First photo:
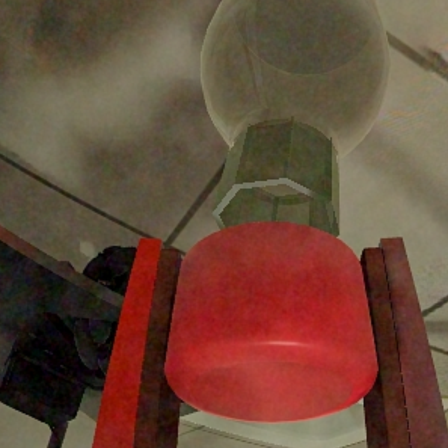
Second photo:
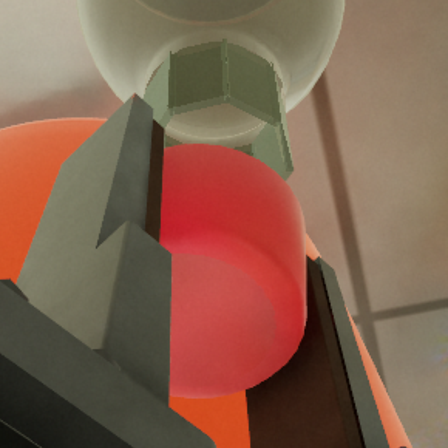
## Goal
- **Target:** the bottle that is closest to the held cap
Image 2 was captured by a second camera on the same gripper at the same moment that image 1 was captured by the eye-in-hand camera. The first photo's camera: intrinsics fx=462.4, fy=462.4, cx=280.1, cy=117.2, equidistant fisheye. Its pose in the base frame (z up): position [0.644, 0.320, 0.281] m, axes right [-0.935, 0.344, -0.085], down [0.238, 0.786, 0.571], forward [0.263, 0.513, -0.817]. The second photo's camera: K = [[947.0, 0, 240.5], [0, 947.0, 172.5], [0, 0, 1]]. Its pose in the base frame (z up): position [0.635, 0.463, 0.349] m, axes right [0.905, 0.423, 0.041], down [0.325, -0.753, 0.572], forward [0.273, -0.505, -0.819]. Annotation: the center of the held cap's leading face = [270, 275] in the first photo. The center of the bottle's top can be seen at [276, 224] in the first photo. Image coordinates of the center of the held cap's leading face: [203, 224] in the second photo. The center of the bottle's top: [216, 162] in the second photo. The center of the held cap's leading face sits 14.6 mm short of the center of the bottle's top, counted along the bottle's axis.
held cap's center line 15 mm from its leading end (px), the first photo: [271, 349]
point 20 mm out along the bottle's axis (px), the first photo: [265, 309]
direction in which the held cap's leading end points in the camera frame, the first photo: [-0.02, -0.55, 0.84]
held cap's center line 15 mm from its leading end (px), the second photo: [194, 286]
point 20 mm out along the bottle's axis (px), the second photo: [219, 238]
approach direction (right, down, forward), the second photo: [-0.04, -0.57, 0.82]
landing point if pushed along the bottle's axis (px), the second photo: [203, 171]
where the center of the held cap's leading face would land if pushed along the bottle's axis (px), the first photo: [278, 215]

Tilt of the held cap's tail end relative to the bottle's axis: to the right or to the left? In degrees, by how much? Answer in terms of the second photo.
left, 5°

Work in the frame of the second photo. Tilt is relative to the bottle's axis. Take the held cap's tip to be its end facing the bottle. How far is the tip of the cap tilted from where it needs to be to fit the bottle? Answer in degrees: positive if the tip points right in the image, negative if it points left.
+5°

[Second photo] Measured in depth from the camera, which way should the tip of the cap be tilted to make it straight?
Toward the camera

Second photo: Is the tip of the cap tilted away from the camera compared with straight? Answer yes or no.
yes

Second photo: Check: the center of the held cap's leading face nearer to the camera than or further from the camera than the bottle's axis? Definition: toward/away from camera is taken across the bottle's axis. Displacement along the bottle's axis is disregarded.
further

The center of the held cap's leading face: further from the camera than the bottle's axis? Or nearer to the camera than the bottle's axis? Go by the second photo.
further
